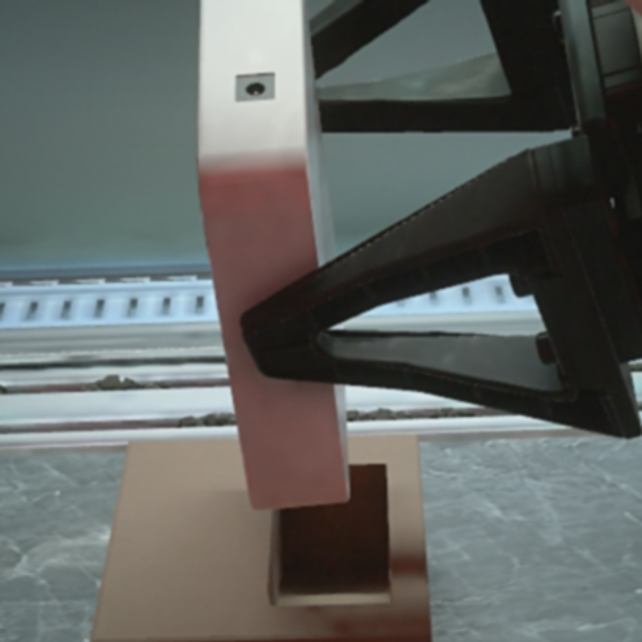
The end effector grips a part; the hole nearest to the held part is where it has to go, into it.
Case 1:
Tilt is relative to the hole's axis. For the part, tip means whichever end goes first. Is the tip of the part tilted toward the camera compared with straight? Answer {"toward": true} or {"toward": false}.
{"toward": false}
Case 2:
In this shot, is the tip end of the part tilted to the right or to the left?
It's tilted to the right.
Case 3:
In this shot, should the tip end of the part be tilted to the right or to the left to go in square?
It should be tilted to the left.
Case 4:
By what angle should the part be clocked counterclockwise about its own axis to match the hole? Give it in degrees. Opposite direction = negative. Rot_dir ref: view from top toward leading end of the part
0
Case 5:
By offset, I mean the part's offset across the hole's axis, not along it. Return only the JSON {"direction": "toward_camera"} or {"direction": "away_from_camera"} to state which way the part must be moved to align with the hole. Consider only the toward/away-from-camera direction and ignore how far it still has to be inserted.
{"direction": "toward_camera"}
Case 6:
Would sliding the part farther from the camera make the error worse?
Yes
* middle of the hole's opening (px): (330, 530)
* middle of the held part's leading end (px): (299, 413)
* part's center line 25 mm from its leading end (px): (289, 337)
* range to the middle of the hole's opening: 59.0 cm
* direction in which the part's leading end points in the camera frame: [0.09, 0.70, 0.71]
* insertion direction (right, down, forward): [0.03, 0.92, 0.39]
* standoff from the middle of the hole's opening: 24.3 mm
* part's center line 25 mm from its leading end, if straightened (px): (295, 314)
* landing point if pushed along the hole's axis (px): (303, 507)
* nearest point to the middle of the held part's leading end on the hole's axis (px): (326, 435)
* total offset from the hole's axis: 14.6 mm
